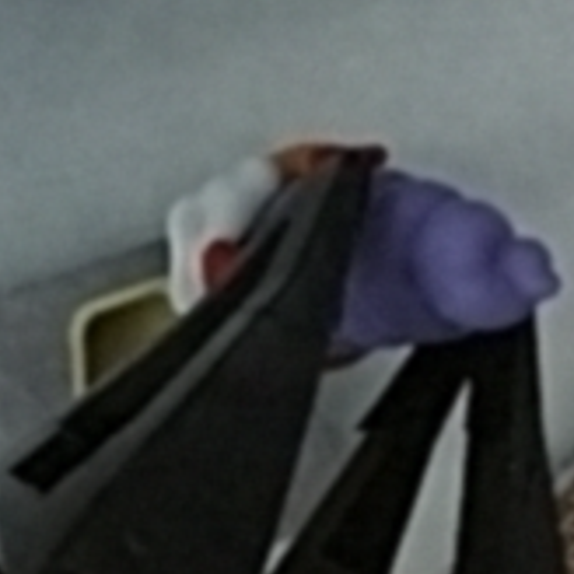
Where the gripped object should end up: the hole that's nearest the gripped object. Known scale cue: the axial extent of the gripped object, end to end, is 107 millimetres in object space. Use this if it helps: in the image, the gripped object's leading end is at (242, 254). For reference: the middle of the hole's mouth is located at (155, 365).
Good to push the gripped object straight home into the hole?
Not yet. Swing the gripped object's tail end 8° toward the top of the picture, pivoting on its leading end. Shift the gripped object 16.1 mm to the left and 28.8 mm toward the bottom of the picture. Then guide it straight in.
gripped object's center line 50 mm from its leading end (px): (321, 255)
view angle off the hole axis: 11°
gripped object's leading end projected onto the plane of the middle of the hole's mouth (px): (214, 266)
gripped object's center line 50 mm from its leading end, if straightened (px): (319, 221)
